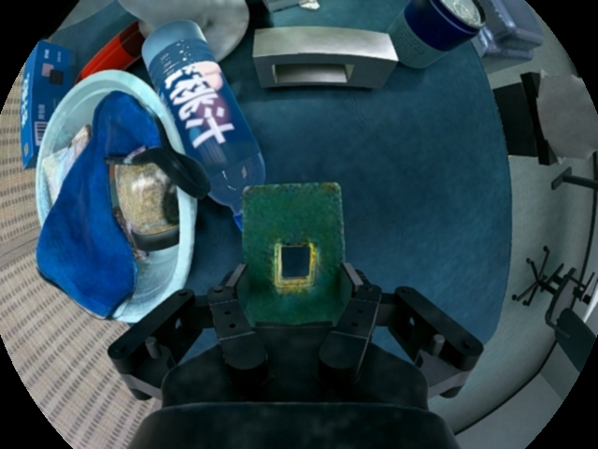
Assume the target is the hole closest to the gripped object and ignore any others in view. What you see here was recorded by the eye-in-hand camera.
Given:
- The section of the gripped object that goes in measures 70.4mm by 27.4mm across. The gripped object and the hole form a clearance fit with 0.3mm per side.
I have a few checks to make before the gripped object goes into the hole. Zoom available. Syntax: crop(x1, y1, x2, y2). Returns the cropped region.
crop(90, 0, 460, 370)
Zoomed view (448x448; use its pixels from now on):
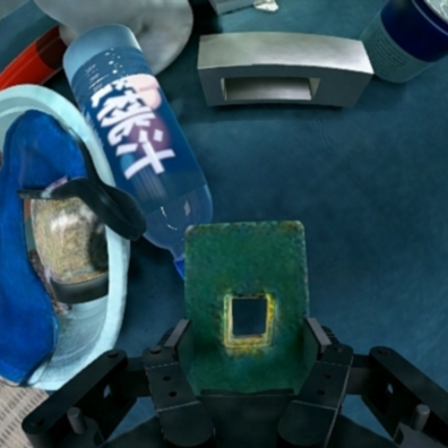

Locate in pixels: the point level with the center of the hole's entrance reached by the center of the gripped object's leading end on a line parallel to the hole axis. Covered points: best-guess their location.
(239, 88)

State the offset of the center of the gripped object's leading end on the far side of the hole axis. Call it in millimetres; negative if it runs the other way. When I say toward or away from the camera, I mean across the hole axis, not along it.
-1.5

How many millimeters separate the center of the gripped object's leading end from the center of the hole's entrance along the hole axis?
107.4 mm

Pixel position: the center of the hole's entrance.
(270, 88)

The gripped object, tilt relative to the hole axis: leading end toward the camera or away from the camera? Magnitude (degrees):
Away, 4°

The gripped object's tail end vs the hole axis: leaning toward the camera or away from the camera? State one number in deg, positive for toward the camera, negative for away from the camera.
4

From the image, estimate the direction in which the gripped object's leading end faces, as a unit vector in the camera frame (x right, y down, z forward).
[-0.03, -1.00, 0.08]

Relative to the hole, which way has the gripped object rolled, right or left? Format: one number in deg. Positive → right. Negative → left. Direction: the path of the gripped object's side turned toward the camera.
0

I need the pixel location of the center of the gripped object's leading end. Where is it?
(244, 226)
